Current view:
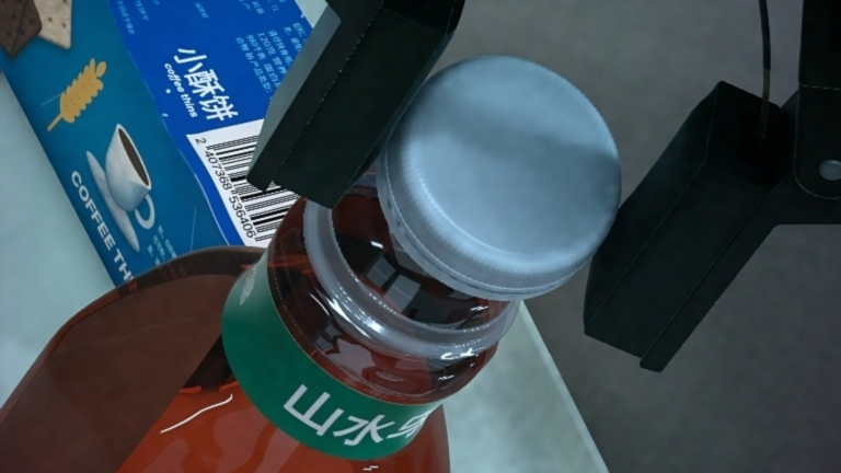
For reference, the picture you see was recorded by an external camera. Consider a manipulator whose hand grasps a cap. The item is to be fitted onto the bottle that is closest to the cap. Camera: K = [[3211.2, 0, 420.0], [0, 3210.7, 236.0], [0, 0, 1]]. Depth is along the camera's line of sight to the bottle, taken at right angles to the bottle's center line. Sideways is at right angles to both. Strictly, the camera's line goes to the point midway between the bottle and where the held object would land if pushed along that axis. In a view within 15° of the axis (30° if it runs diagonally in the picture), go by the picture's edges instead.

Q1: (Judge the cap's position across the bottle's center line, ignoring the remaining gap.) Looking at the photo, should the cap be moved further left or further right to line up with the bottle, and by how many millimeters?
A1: Further left, 2.6 mm
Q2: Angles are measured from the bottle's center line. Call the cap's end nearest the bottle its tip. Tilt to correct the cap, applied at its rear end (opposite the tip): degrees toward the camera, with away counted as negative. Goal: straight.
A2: -14°
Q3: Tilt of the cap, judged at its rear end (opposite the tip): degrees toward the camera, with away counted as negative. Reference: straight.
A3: 14°
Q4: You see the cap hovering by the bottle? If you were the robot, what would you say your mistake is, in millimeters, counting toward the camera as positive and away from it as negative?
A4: -2.2 mm
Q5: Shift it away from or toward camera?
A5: Toward
